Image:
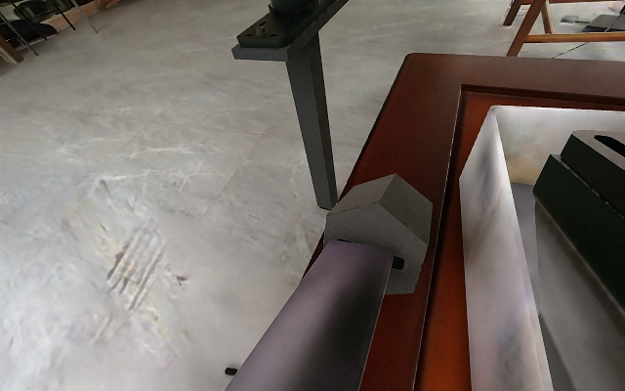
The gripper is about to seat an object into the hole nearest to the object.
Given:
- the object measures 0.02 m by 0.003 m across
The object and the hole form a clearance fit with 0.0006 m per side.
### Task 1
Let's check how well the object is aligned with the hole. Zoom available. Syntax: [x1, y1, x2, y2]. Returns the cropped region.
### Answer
[240, 171, 460, 391]
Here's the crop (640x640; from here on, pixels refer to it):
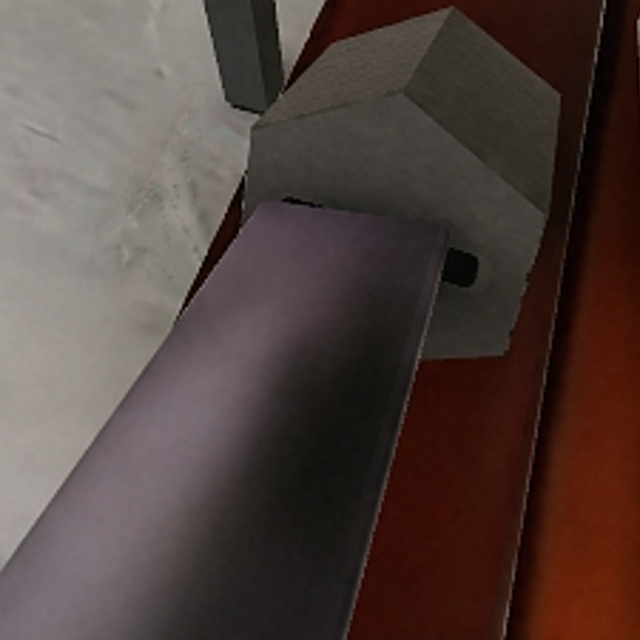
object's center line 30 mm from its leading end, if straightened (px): (231, 441)
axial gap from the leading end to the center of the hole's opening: 1 mm
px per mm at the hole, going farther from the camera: 7.8
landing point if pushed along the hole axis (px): (353, 217)

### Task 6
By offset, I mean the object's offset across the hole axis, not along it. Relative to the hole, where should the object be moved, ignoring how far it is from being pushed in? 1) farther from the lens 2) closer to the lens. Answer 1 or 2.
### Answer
1

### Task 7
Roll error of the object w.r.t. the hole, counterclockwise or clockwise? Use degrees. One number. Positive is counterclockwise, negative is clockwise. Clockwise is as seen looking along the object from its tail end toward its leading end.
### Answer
10.6
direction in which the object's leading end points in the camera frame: [0.42, -0.36, 0.84]

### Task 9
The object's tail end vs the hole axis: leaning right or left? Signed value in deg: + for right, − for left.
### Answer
1.4
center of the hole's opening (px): (373, 240)
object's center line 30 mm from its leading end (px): (239, 451)
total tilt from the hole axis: 1.6°
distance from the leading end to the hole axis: 3 mm
